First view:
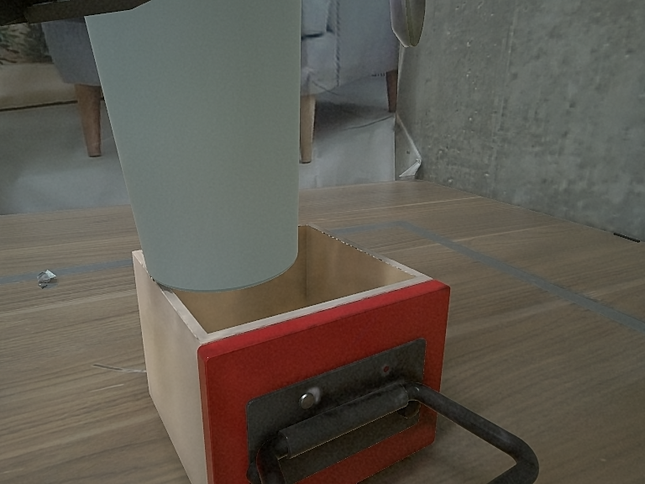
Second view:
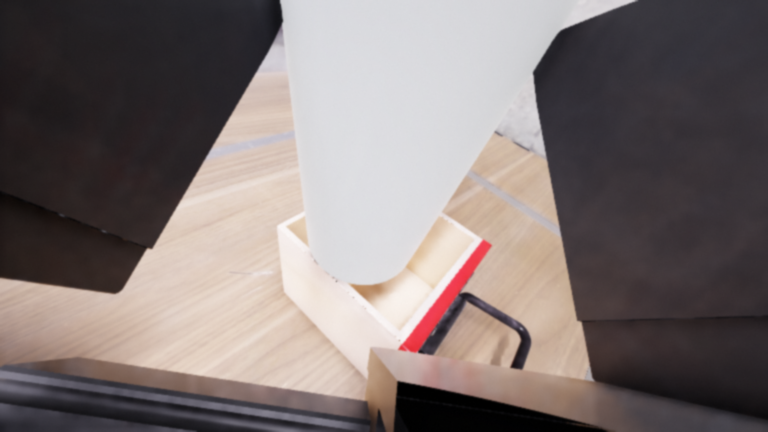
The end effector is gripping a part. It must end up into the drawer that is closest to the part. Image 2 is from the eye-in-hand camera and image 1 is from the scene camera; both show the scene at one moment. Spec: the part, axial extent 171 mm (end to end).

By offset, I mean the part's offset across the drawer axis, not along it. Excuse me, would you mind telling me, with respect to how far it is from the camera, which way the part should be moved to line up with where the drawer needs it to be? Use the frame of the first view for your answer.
Farther from the camera
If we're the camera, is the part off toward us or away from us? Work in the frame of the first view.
toward us
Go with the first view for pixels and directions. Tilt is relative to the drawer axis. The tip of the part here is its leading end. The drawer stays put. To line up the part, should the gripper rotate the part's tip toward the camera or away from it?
Rotate the tip 4° toward the camera.
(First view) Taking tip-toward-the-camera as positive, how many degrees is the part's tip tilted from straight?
-4 degrees
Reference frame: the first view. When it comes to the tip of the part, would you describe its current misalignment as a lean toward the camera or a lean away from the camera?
Away
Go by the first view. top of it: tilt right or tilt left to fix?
right
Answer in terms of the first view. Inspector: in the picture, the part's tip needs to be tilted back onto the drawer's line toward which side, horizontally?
Left
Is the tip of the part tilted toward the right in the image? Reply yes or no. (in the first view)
yes
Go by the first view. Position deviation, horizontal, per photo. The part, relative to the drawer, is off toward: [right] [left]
Left
